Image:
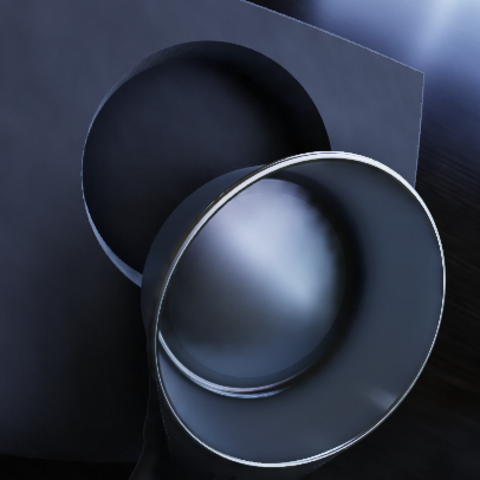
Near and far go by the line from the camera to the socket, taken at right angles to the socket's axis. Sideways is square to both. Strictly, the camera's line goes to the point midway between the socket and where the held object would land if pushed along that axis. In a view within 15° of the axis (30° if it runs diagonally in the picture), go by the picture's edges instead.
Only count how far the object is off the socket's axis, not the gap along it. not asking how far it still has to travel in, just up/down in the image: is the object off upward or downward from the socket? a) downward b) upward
a

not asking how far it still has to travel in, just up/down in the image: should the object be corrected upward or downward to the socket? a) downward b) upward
b

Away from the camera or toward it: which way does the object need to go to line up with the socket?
toward

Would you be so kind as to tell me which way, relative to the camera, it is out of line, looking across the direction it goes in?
Away from the camera
